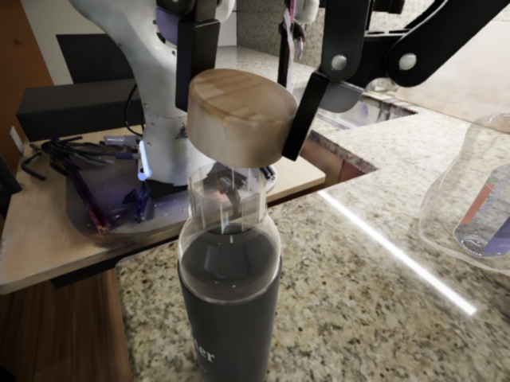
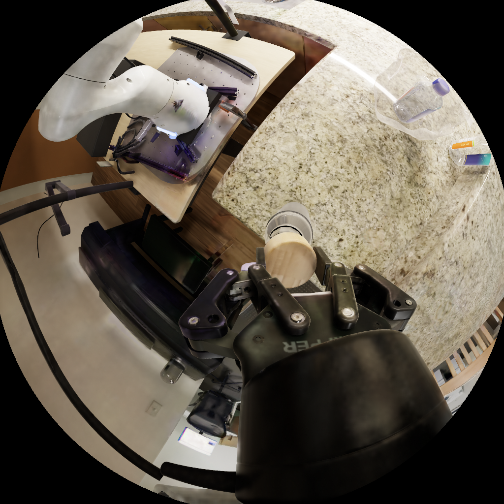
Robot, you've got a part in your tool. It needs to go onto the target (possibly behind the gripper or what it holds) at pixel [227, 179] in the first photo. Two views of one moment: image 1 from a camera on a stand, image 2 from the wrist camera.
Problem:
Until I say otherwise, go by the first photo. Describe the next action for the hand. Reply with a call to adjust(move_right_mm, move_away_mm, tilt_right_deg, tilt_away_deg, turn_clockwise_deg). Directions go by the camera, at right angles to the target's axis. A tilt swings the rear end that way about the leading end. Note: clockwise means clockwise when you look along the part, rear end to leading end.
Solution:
adjust(-5.8, 0.2, -11, 10, 0)
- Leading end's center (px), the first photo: [237, 136]
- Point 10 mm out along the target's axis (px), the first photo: [227, 163]
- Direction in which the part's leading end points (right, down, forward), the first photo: [-0.24, 0.69, 0.68]
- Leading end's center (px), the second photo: [286, 255]
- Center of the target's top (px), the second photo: [284, 248]
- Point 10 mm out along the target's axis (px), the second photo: [283, 251]
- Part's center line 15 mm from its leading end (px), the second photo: [289, 262]
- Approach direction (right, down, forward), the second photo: [0.27, -0.35, 0.90]
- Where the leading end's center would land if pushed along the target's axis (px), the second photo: [288, 247]
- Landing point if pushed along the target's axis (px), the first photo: [238, 179]
